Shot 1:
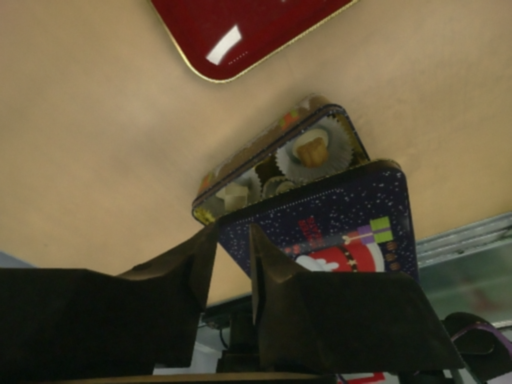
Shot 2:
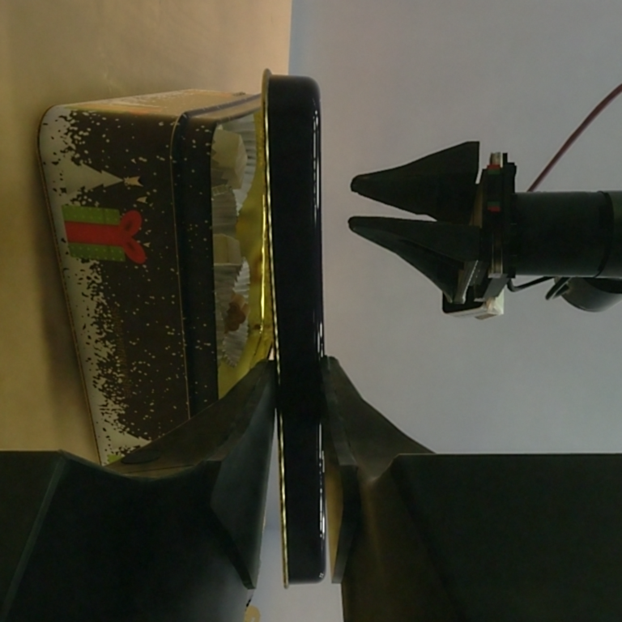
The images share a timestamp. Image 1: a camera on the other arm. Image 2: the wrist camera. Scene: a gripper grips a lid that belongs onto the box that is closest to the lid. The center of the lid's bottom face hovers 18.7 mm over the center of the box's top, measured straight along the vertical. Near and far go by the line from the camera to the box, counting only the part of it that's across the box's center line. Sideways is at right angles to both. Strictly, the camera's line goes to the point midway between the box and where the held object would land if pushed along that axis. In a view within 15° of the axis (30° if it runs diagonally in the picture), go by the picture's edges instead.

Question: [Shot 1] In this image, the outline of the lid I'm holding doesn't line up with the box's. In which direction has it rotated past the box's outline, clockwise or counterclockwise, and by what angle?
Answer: Clockwise, 11°.
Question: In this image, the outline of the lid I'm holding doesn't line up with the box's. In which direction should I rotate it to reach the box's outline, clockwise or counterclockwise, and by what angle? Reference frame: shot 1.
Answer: Counterclockwise, 11°.
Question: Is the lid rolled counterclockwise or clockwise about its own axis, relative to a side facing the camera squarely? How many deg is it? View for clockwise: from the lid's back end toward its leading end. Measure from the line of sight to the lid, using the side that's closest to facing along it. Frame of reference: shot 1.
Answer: Counterclockwise, 10°
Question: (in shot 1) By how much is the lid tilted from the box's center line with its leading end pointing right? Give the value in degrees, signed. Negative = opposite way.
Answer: 6
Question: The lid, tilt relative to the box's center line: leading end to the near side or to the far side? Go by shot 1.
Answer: Far side
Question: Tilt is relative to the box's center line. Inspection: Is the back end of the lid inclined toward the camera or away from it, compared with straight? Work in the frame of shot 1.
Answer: The back end is inclined 5° toward the camera.
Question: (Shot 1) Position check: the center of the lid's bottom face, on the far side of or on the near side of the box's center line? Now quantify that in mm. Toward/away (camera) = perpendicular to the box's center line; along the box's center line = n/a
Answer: Far side, 34.2 mm
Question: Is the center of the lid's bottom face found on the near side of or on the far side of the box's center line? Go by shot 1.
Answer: Far side
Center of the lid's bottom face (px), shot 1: (318, 251)
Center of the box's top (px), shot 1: (300, 220)
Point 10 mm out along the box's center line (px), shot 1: (302, 227)
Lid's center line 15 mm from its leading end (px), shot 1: (320, 263)
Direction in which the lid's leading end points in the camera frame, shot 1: [0.09, -0.57, 0.82]
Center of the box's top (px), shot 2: (257, 276)
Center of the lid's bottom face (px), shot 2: (282, 303)
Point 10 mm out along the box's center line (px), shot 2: (276, 277)
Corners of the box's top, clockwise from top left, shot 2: (206, 122), (284, 95), (277, 334), (221, 516)
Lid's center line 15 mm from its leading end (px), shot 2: (314, 303)
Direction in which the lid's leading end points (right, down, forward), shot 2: [-1.00, 0.02, -0.01]
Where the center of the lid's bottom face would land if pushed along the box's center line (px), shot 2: (243, 300)
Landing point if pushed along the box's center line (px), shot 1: (313, 237)
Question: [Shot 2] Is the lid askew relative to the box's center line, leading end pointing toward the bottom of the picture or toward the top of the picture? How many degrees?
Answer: Down, 6°
